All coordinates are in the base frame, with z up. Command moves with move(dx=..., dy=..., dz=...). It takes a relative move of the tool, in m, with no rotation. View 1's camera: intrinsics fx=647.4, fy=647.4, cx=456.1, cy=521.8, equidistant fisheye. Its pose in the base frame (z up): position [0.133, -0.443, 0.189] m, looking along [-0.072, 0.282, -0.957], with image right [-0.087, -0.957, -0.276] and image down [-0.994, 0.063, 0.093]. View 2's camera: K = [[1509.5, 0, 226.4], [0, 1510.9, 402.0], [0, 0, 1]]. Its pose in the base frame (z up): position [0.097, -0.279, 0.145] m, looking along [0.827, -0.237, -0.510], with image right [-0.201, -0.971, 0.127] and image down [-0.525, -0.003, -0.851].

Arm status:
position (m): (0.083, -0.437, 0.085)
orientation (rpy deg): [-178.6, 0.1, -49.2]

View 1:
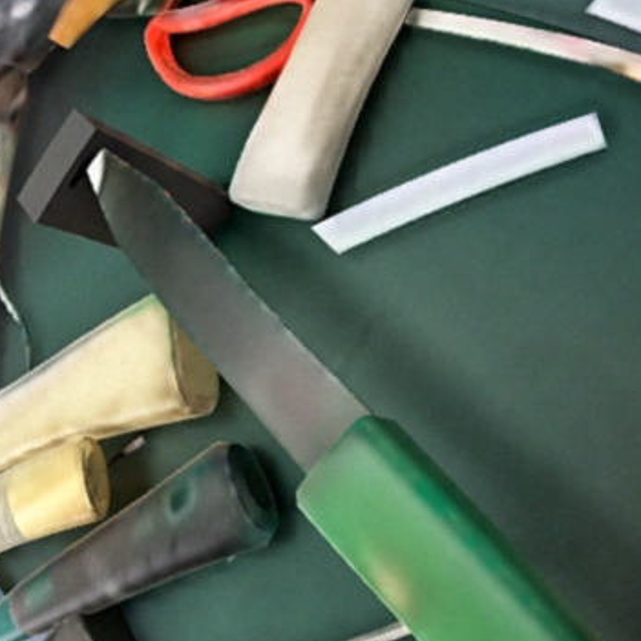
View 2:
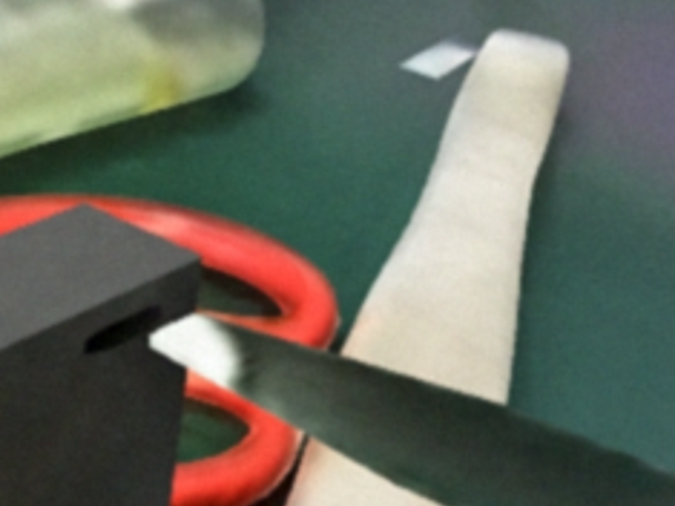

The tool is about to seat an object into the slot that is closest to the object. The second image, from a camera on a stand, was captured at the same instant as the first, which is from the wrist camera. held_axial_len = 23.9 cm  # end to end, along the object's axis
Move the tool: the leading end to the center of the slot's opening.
move(dx=-0.001, dy=0.006, dz=0.000)
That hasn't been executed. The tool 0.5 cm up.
move(dx=0.000, dy=0.000, dz=0.005)
